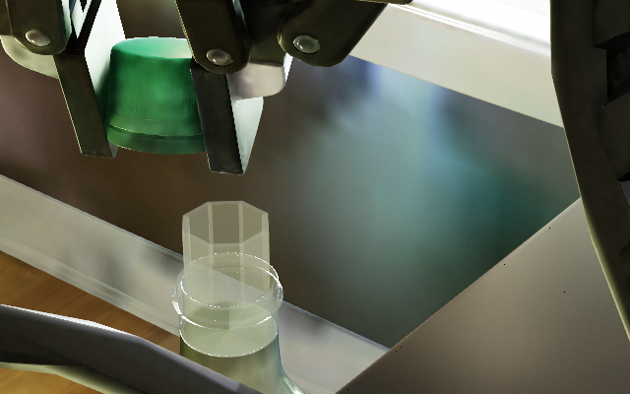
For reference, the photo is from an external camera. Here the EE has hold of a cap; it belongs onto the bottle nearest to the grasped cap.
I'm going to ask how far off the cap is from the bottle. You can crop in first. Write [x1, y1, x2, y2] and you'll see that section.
[0, 0, 360, 360]
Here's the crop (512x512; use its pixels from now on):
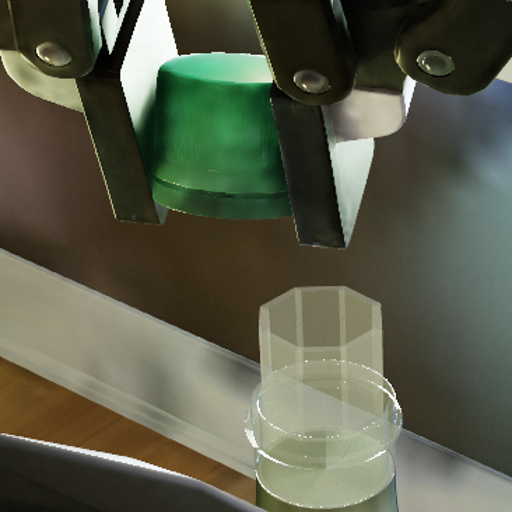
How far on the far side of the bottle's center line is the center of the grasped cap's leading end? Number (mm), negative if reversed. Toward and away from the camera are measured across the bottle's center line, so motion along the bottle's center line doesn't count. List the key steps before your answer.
Lower end at (232, 198), bottle at (320, 318)
Gap along the axis ≈ 22.7 mm
Pushed straight on, it lands at (239, 322)
Its miss has a component of 0.6 px towards the camera
Scale that way ≈ 3.32 px/mm
Offset = 0.6 / 3.32 = 0.2 mm
=> -0.2
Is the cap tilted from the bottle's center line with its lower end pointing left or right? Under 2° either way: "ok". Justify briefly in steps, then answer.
Lower end at (232, 198)
20 mm back along its center line: (239, 72)
If it were straight, that would be at (226, 83)
The difference has a component of 12.8 px right
At about 6.6 px/mm, that's 12.8 / 6.6 = 1.9 mm
Its top leans asin(1.9 / 20) = 5° that way, so its lower end points left
=> left
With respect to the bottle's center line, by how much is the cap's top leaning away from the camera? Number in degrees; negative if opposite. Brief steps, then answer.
If it were straight, the cap would be seen about 61° from end-on
It's seen about 76° from end-on
Its top leans 76 - 61 = 15° away from the camera, so its lower end points towards the camera
=> 15
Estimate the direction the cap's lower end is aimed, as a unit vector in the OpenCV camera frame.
[-0.08, 0.96, 0.27]
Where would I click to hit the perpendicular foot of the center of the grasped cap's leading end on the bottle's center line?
(316, 194)
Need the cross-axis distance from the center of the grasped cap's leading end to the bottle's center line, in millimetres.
13.1 mm
